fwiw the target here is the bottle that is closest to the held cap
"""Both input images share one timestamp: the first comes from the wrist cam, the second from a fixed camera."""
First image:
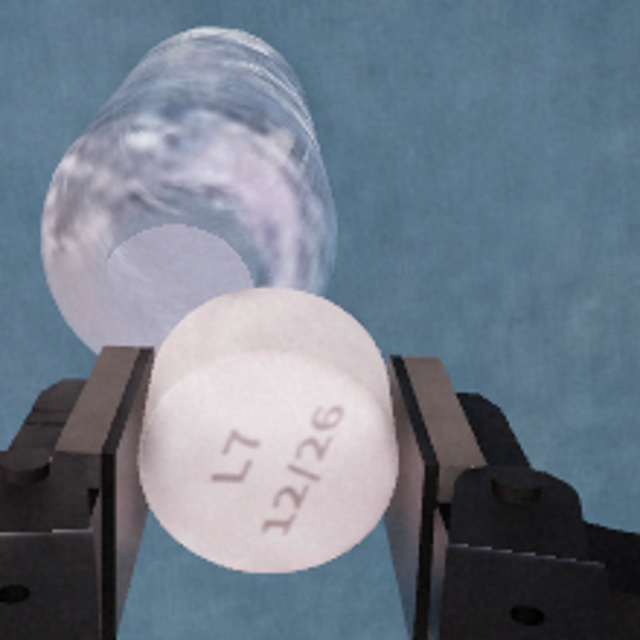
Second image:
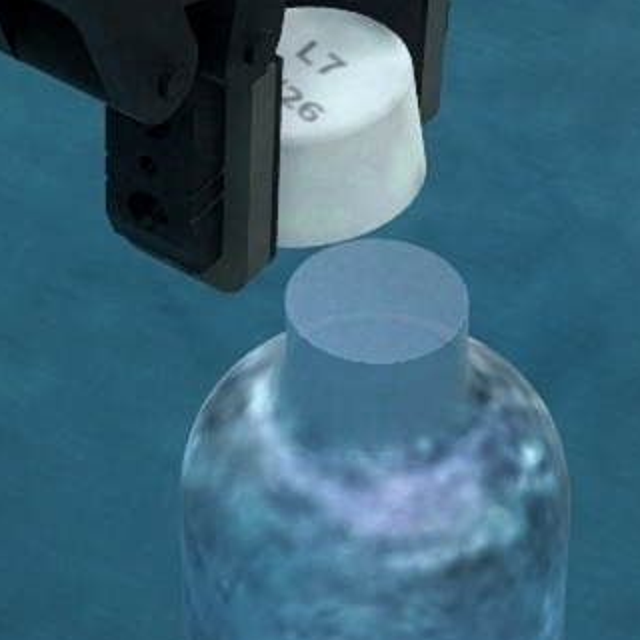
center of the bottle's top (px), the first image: [175, 302]
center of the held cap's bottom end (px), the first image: [269, 394]
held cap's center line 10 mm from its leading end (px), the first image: [268, 435]
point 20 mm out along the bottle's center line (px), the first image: [167, 345]
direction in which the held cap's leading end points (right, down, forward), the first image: [0.03, -0.36, 0.93]
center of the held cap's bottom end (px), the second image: [307, 177]
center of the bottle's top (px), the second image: [376, 300]
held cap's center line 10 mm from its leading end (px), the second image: [299, 116]
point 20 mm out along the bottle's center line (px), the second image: [379, 193]
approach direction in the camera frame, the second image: [-0.01, 0.72, 0.69]
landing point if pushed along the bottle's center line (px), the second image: [304, 351]
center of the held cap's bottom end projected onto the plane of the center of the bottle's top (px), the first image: [265, 317]

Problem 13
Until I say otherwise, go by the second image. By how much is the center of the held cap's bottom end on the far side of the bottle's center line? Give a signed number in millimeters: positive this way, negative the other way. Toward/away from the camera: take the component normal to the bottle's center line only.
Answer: -11

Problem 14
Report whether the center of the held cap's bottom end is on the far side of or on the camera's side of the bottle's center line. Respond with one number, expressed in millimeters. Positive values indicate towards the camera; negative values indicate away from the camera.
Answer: 11

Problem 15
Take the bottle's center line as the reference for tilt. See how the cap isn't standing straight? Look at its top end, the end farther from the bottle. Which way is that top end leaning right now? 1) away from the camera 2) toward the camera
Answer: 1

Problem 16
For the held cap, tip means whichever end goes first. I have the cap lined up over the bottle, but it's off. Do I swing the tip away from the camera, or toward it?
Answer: Away from the camera.

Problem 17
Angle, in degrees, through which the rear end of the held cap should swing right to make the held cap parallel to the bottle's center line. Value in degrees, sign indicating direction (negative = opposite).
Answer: 6

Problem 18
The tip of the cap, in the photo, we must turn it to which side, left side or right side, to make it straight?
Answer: left

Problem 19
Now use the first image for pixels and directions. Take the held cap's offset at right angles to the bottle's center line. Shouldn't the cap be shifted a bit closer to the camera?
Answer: Yes

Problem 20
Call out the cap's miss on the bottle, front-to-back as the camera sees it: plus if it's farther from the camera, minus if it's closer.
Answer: +1 mm
